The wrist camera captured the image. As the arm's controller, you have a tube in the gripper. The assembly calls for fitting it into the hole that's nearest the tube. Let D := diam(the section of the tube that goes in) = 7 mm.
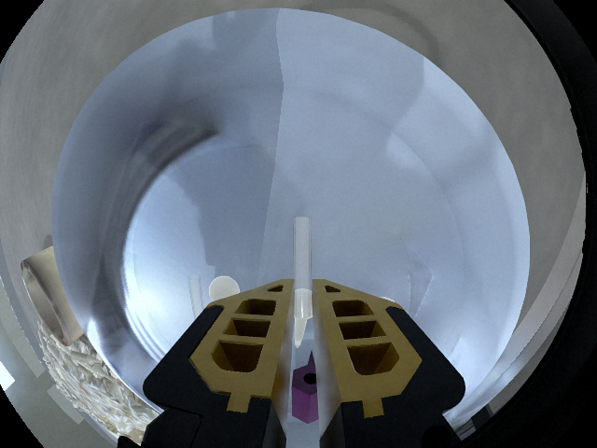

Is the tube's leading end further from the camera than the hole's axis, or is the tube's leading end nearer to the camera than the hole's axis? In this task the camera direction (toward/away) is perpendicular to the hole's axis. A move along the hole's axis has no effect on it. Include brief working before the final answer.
Leading end at (302, 314), hole at (311, 378)
Gap along the axis ≈ 43.8 mm
Pushed straight in, it lands at (300, 375)
Its miss has a component of 2.1 px further from the camera
Scale that way ≈ 1.43 px/mm
Offset = 2.1 / 1.43 = 1.5 mm
Answer: further

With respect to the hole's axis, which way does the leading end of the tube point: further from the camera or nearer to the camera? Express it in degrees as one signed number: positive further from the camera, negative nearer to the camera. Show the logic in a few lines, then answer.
Leading end at (302, 314)
30 mm back along its center line: (302, 245)
If it were straight, that would be at (303, 249)
The difference has a component of 6.1 px further from the camera
At about 1.0 px/mm, that's 6.1 / 1.0 = 6.1 mm
Its back end leans asin(6.1 / 30) = 12° that way, so its leading end points nearer to the camera
Answer: -12
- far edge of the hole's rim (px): (311, 372)
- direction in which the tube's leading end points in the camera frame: [0.00, 1.00, 0.08]
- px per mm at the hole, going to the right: 1.9
